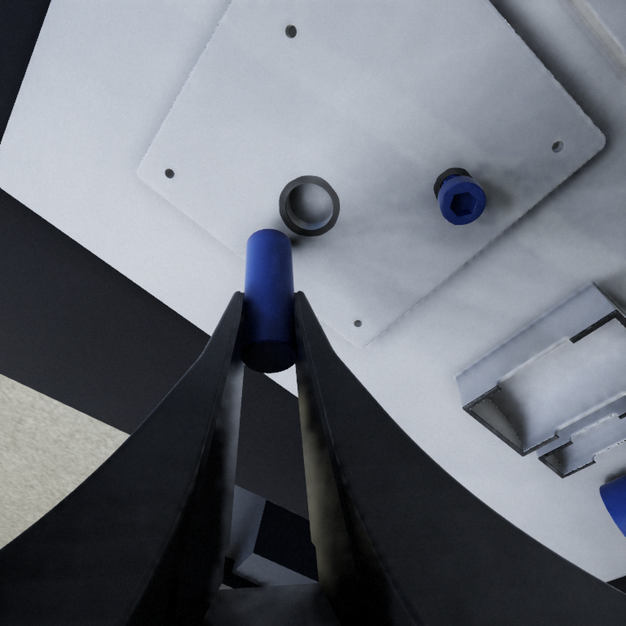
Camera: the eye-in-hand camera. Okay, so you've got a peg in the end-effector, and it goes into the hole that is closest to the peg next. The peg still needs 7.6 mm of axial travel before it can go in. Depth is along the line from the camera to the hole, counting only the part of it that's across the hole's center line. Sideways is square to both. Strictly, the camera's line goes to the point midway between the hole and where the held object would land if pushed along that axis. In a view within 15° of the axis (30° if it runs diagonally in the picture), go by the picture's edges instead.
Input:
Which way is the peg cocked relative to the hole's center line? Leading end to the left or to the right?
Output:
left
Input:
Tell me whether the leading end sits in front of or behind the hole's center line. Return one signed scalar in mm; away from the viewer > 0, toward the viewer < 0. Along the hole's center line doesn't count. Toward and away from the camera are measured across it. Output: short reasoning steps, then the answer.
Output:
Leading end at (269, 246), hole at (309, 207)
Gap along the axis ≈ 7.6 mm
Pushed straight in, it lands at (273, 238)
Its miss has a component of 43.5 px away from the viewer
Scale that way ≈ 2.58 px/mm
Offset = 43.5 / 2.58 = 16.9 mm
Final answer: 16.9
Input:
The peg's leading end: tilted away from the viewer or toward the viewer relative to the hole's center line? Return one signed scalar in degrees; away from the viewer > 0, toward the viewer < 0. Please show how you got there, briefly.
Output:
Leading end at (269, 246)
30 mm back along its center line: (269, 308)
If it were straight, that would be at (247, 285)
The difference has a component of 13.9 px away from the viewer
At about 2.75 px/mm, that's 13.9 / 2.75 = 5.1 mm
Its tail end leans asin(5.1 / 30) = 10° that way, so its leading end points toward the viewer
Final answer: -10
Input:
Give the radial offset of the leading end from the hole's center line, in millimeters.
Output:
18.1 mm
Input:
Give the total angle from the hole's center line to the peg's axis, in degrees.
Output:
20°
